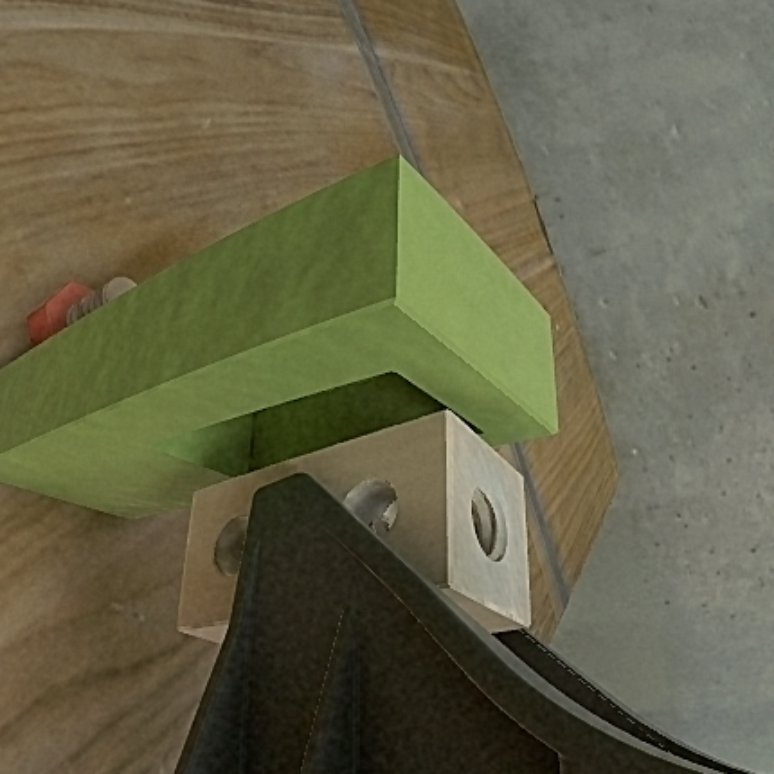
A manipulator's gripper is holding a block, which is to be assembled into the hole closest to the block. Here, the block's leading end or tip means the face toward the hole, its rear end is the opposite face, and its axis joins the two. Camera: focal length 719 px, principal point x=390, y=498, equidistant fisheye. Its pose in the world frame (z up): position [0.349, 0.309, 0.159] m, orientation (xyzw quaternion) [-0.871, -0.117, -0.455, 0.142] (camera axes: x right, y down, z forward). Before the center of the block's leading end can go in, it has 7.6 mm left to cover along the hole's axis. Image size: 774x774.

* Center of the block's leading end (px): x=350, y=482
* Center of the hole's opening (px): x=305, y=438
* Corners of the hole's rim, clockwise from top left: x=146, y=445, x=393, y=370, x=485, y=433, x=248, y=483
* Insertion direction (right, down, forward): [0.02, -0.96, 0.28]
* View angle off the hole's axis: 69°
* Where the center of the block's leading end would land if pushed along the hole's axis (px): x=352, y=446
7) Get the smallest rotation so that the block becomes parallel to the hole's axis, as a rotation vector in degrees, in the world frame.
[5, 0, 7]
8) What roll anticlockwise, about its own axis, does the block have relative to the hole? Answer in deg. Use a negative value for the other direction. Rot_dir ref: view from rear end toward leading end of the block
0
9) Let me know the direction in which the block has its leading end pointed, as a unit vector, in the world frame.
[0.02, 1.00, -0.08]
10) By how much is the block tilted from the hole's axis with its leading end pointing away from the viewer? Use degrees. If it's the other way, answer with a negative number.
+8
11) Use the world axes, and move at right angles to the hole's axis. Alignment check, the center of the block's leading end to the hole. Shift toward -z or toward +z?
-z
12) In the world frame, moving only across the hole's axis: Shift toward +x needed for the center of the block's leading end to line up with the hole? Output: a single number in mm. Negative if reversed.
-8.2
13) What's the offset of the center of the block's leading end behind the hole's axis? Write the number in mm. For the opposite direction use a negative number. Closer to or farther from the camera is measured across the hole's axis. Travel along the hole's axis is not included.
+3.0
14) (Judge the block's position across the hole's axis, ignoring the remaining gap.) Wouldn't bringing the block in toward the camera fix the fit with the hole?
Yes
